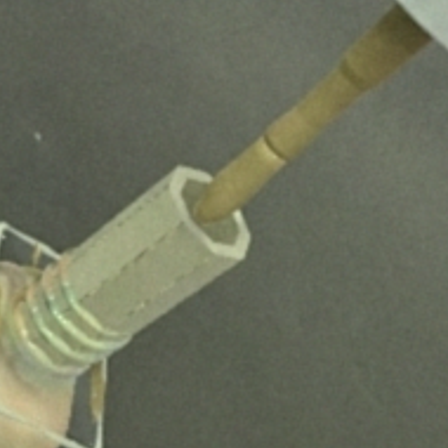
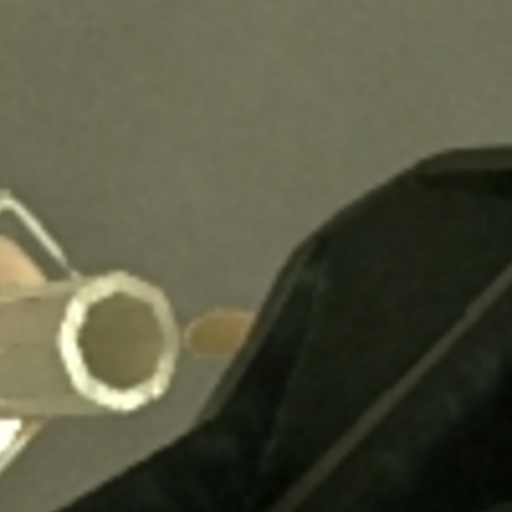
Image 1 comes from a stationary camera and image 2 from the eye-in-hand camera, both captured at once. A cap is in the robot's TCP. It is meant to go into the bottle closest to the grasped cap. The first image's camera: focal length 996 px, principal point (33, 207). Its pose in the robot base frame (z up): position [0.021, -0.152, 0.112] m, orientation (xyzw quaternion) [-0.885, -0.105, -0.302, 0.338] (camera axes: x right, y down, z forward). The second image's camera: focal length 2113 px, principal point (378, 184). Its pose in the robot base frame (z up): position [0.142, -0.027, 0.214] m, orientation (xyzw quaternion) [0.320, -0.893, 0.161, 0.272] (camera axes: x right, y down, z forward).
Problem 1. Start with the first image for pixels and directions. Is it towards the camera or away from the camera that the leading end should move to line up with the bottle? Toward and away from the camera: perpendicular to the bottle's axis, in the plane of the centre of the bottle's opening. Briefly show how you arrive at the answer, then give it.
The first image: leading end at (200, 216), bottle at (210, 212)
The second image: leading end at (196, 332), bottle at (120, 341)
Let g be the gap along the axis, d the offset away from the first image's camera, and s the offset downward in the first image
s ≈ -0.2 mm
In the first image it looks -1.0 mm out along the axis: 0.88 g + 0.48 d = -1.0
In the second image it looks 6.1 mm out along the axis: 0.49 g - 0.87 d - 0.04 s = 6.1
Solving: g = 2.1 mm, d = -5.8 mm
Answer: away
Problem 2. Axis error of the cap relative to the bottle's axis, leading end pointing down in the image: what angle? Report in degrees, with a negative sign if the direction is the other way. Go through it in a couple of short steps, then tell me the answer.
Leading end at (200, 216)
20 mm back along its center line: (361, 70)
If it were straight, that would be at (371, 88)
The difference has a component of 20.6 px up in the image
At about 12.11 px/mm, that's 20.6 / 12.11 = 1.7 mm
Its tail end leans asin(1.7 / 20) = 5° that way, so its leading end points down in the image
Answer: +5
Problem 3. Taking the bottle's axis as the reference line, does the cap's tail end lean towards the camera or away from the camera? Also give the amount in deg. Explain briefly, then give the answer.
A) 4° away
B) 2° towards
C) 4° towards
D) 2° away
If it were straight, the cap would be seen about 61° from end-on
It's seen about 65° from end-on
Its tail end leans 65 - 61 = 4° away from the camera, so its leading end points towards the camera
Answer: A
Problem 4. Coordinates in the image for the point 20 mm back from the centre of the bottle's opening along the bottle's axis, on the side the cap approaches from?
(371, 91)
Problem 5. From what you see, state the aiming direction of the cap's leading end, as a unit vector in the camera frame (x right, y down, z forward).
[-0.58, 0.62, 0.53]
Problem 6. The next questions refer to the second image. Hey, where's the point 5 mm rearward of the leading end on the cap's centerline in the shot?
(226, 334)
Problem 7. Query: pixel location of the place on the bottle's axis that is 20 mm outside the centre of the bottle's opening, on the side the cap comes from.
(255, 326)
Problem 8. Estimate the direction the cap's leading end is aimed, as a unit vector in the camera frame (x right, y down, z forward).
[-0.55, 0.02, 0.84]
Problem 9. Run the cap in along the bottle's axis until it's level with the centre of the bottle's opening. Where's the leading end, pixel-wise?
(183, 333)
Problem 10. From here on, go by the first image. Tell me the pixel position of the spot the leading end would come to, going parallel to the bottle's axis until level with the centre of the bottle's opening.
(185, 227)
